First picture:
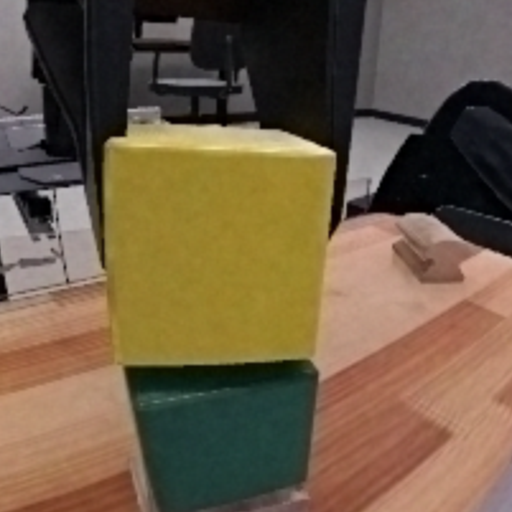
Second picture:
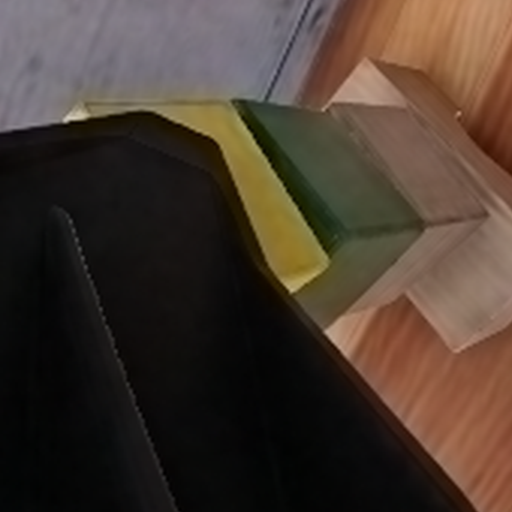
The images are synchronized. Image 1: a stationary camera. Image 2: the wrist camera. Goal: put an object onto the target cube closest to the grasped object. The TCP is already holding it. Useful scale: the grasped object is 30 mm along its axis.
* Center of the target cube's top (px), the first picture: x=205, y=334
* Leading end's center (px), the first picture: x=206, y=318
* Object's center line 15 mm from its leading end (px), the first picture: x=208, y=230
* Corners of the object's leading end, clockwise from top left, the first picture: x=125, y=282, x=271, y=282, x=317, y=360, x=113, y=369
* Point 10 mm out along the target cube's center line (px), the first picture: x=203, y=281
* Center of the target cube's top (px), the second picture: x=229, y=226
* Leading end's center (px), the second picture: x=217, y=231
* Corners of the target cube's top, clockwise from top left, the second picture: x=230, y=92, x=346, y=237, x=226, y=358, x=133, y=215
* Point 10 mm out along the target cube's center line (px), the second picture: x=185, y=229
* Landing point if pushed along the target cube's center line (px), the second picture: x=229, y=230
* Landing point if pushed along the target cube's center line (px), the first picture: x=207, y=333
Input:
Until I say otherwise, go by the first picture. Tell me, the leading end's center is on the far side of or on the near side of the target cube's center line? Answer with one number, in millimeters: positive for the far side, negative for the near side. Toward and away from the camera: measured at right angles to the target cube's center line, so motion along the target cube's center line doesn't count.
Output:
0.5
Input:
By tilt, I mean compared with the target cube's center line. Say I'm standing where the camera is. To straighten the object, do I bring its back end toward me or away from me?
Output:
Toward
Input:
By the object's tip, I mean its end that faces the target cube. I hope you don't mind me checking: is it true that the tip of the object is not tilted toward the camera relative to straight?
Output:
No
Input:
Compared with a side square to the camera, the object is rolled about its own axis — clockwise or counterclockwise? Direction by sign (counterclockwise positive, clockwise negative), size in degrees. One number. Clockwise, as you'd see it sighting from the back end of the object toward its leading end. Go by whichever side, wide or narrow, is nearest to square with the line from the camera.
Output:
6
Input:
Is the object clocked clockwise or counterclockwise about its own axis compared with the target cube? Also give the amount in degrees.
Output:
9 degrees clockwise
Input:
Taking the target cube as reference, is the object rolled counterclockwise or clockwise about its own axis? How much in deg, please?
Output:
9 degrees clockwise
